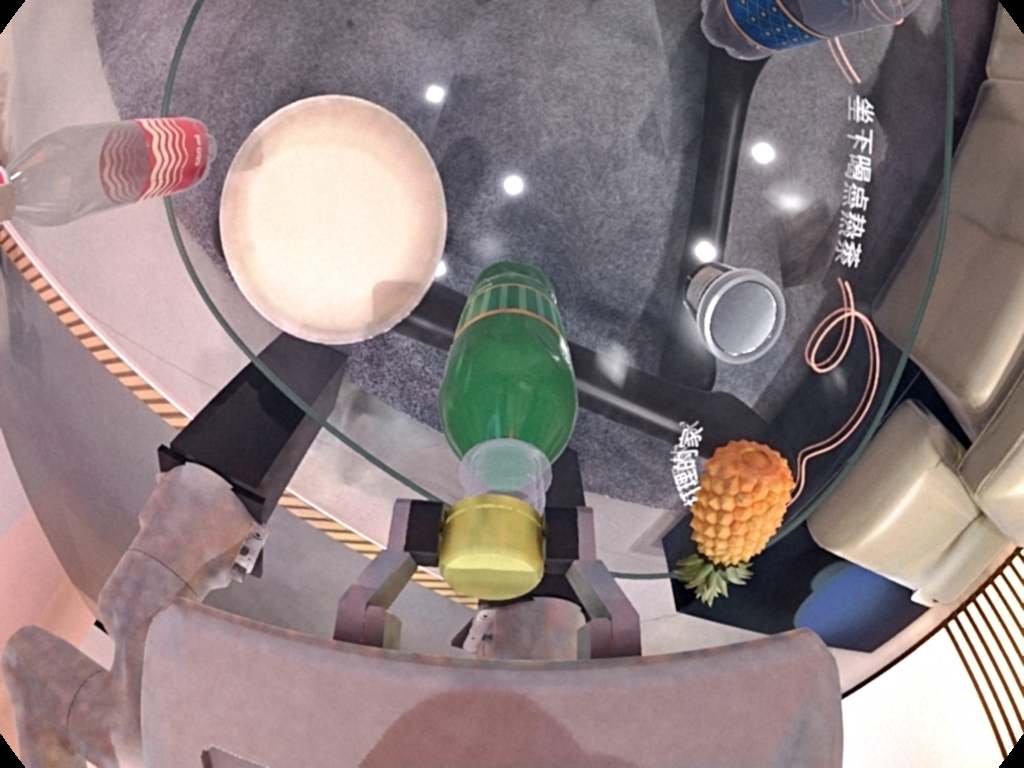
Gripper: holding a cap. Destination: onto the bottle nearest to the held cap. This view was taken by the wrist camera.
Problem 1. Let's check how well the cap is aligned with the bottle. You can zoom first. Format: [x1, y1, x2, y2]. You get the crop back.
[420, 450, 580, 610]
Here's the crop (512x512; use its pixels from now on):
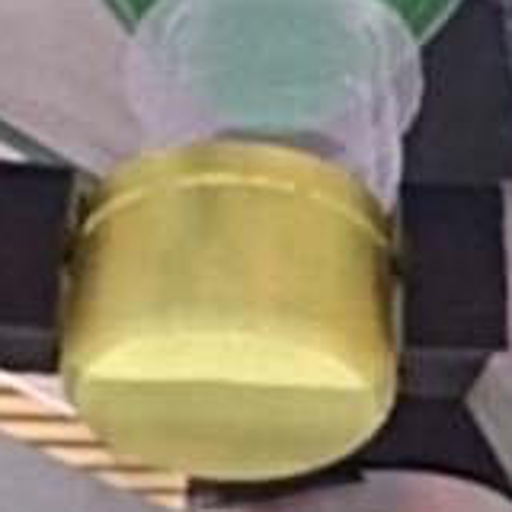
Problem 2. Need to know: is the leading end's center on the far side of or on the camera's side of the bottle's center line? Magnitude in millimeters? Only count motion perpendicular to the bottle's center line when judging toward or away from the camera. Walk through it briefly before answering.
Leading end at [235, 244], bottle at [268, 198]
Gap along the axis ≈ 6.2 mm
Pushed straight on, it lands at [238, 199]
Its miss has a component of 2.2 px away from the camera
Scale that way ≈ 6.63 px/mm
Offset = 2.2 / 6.63 = 0.3 mm
Answer: 0.3 mm to the far side
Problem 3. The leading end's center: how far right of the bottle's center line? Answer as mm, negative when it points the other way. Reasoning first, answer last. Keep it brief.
Leading end at [235, 244], bottle at [268, 198]
Gap along the axis ≈ 6.2 mm
Pushed straight on, it lands at [238, 199]
Its miss has a component of 30.8 px left
Scale that way ≈ 9.87 px/mm
Offset = 30.8 / 9.87 = 3.1 mm
Answer: -3.1
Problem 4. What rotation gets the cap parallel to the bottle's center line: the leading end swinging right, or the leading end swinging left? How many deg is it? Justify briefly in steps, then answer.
Leading end at [235, 244]
10 mm back along its center line: [230, 328]
If it were straight, that would be at [230, 323]
The difference has a component of 0.2 px left
At about 10.75 px/mm, that's 0.2 / 10.75 = 0.0 mm
Its back end leans asin(0.0 / 10) = 0° that way
Answer: 0°
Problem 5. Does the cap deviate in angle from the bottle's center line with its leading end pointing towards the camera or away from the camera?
towards
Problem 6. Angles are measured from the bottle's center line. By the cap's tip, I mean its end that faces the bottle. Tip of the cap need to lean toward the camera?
No
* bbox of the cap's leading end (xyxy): [79, 142, 393, 330]
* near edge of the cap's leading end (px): [238, 142]
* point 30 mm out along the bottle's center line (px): [260, 445]
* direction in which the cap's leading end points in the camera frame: [0.02, -0.56, 0.83]
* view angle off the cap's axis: 53°
